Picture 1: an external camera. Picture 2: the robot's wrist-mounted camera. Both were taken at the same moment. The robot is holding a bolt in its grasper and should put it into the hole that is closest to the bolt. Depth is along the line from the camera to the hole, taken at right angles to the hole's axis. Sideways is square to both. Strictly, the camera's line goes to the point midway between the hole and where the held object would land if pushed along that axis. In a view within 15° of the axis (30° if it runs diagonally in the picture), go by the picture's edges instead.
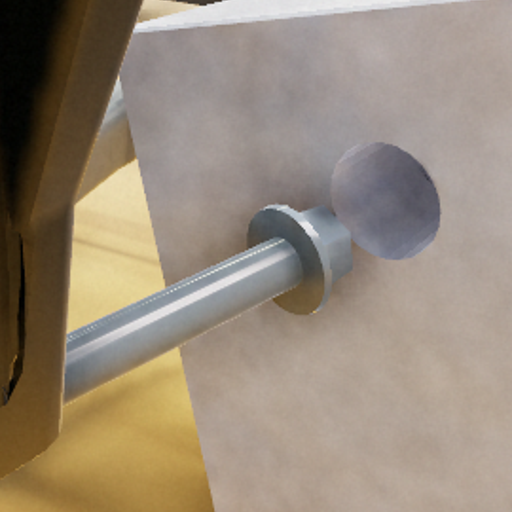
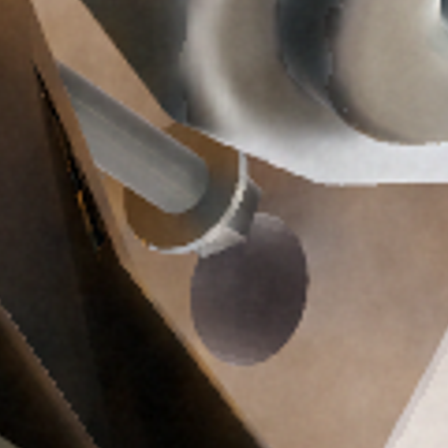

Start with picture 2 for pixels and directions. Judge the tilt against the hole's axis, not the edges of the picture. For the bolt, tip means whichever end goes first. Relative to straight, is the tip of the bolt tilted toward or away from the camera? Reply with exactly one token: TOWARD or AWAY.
AWAY
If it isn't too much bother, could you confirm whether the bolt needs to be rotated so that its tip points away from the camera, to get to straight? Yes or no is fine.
No
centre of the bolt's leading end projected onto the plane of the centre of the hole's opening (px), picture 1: (348, 227)
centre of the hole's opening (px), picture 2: (248, 288)
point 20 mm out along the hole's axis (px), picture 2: (66, 243)
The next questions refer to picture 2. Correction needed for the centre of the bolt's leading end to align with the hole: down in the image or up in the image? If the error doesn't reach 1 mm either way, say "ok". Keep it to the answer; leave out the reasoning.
down
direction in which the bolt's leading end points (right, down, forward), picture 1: [0.73, -0.30, 0.62]
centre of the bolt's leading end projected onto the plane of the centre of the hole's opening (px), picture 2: (252, 219)
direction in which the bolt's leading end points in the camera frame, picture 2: [0.58, 0.44, 0.68]
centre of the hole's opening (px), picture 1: (383, 202)
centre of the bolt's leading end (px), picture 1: (330, 239)
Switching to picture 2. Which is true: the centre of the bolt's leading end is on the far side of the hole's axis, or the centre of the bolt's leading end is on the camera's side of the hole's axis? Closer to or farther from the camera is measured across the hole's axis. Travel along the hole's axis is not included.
far side
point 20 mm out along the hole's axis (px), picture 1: (256, 289)
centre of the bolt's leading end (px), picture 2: (224, 212)
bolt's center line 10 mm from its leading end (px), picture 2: (151, 163)
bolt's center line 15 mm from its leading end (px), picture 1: (206, 300)
